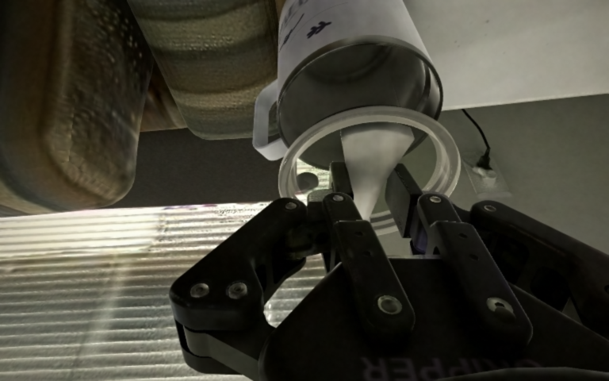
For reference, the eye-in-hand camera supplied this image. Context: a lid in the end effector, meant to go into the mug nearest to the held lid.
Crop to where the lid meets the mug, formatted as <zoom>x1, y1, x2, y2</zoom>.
<zoom>80, 0, 410, 330</zoom>
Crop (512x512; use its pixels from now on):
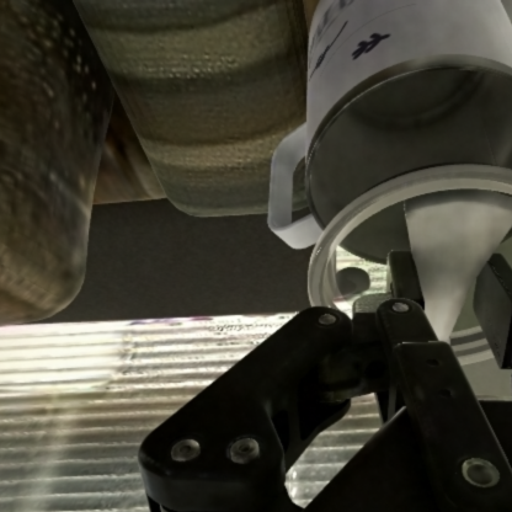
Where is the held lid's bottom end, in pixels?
(441, 267)
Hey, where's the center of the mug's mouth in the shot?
(431, 186)
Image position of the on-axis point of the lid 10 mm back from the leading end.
(444, 288)
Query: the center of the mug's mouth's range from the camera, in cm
18.3 cm
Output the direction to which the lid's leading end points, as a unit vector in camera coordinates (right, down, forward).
[0.00, -0.75, 0.67]
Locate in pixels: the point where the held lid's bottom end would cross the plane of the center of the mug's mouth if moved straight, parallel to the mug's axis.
(431, 215)
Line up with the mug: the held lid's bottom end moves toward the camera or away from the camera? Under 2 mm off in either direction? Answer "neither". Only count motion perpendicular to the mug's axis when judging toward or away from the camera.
toward
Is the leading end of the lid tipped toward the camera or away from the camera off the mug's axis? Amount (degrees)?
away, 5 degrees
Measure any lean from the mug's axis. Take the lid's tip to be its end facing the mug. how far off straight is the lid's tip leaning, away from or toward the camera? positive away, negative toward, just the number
+5°
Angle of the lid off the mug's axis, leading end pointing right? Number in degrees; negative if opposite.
0
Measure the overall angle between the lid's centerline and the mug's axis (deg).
5 degrees
